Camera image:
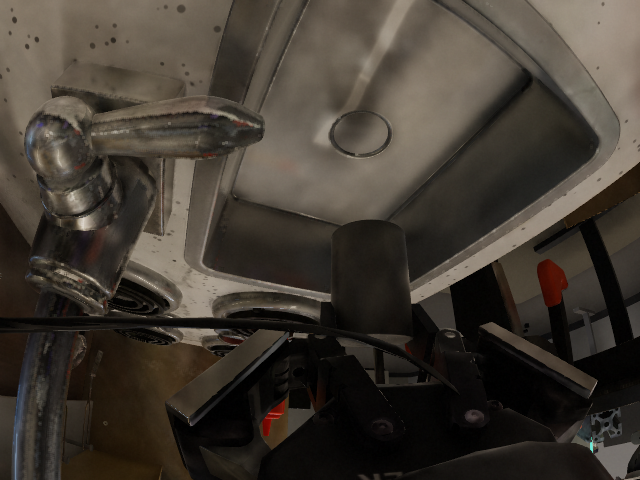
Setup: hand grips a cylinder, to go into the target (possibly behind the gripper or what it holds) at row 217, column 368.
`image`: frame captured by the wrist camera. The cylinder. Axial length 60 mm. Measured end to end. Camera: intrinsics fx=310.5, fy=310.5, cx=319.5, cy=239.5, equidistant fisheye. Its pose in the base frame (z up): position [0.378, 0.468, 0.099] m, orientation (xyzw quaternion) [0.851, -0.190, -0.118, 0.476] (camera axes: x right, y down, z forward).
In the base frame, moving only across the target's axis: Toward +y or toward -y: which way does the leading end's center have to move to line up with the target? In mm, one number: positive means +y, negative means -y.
17.8
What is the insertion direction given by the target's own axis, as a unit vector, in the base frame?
[0.00, 0.00, -1.00]
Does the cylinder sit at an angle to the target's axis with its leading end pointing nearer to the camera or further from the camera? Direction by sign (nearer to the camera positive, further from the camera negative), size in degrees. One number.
3
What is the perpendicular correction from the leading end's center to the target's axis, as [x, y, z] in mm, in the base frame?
[6.4, 17.8, 0.0]
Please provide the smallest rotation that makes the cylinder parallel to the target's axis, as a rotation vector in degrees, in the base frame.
[-3, 2, 0]
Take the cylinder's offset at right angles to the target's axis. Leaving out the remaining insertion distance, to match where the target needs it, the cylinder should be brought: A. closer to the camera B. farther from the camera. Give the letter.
A
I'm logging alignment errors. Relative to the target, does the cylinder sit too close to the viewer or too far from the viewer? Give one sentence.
It sits too far from the viewer.
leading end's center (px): [368, 238]
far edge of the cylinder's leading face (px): [369, 254]
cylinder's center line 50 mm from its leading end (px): [371, 322]
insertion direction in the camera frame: [0.02, -0.85, 0.52]
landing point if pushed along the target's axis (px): [368, 236]
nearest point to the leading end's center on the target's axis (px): [369, 220]
